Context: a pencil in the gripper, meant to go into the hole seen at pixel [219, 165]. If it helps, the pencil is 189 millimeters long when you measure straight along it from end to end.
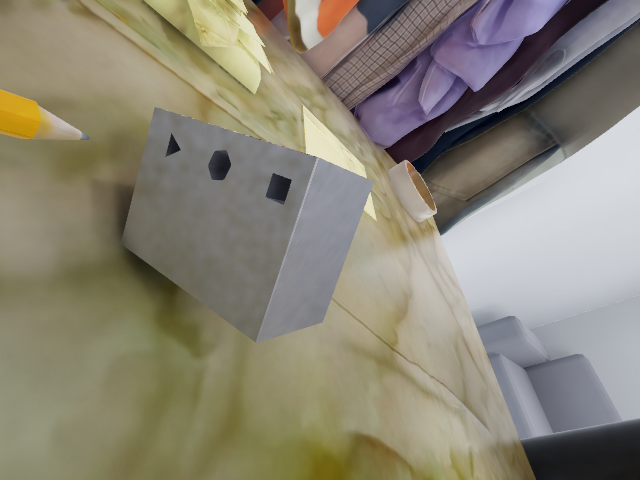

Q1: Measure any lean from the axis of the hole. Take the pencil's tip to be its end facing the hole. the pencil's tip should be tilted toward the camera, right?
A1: yes

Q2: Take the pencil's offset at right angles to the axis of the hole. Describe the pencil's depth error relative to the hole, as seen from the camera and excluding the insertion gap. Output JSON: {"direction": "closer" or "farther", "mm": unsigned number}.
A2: {"direction": "farther", "mm": 10}

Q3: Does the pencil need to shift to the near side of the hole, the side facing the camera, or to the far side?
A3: near

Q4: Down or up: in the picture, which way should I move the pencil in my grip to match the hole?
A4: up

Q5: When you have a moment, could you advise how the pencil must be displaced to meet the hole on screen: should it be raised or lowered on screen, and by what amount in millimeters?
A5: Raised, 2 mm
